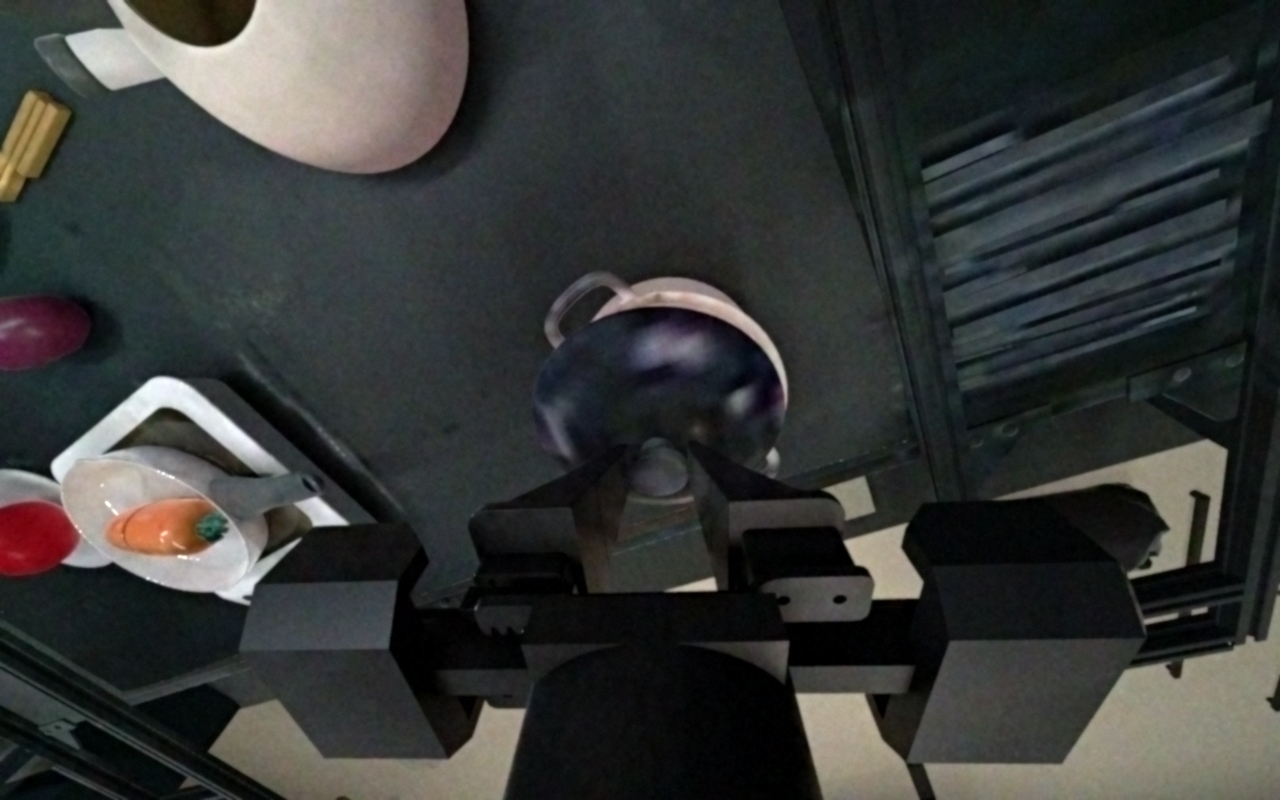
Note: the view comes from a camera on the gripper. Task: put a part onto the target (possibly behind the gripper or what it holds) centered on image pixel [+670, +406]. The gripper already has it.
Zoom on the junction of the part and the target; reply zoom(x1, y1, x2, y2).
zoom(460, 170, 890, 600)
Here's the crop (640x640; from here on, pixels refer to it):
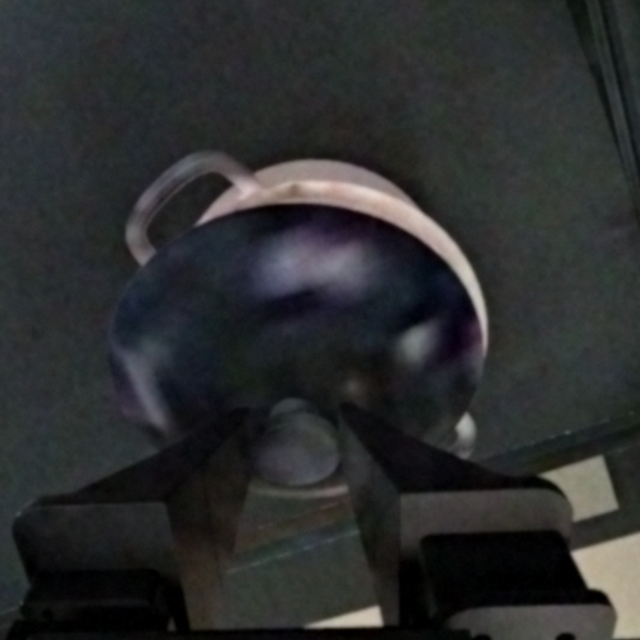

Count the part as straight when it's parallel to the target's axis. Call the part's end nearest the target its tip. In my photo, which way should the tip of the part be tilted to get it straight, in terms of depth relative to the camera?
Away from the camera

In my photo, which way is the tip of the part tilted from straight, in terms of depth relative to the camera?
Toward the camera

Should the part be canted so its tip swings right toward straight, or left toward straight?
Right

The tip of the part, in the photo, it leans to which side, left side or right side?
left

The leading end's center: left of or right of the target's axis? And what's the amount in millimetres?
5.8 mm left

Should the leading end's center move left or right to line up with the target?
right

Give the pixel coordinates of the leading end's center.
(294, 372)

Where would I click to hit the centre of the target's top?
(312, 352)

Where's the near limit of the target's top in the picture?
(315, 180)

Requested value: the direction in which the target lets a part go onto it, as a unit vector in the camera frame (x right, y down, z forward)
[0.05, -0.46, 0.89]

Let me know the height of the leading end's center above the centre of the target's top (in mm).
11.8

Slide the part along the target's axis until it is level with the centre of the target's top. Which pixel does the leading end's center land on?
(294, 354)

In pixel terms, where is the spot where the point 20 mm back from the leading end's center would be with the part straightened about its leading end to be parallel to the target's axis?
(292, 407)

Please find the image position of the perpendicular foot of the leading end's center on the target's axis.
(313, 370)
